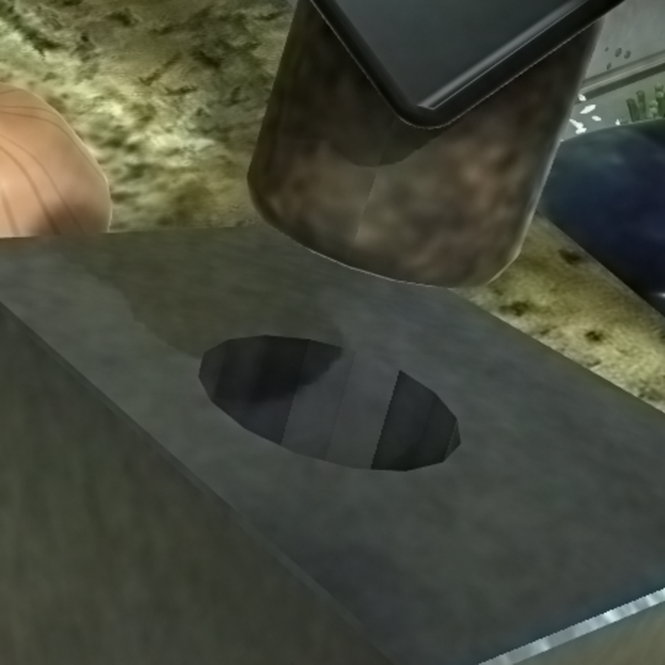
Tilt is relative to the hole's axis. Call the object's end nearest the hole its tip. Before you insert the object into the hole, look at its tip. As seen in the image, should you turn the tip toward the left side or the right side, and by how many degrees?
The right side, 2 degrees
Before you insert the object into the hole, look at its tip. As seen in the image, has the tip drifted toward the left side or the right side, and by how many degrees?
The left side, 2 degrees
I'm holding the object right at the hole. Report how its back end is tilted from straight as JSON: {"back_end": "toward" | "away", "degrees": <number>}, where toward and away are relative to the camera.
{"back_end": "away", "degrees": 2}
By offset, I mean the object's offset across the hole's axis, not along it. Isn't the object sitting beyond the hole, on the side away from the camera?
No
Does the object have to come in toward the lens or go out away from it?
out
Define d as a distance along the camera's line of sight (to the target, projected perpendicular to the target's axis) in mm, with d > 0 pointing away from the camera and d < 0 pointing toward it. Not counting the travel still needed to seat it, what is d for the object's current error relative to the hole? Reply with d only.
-11
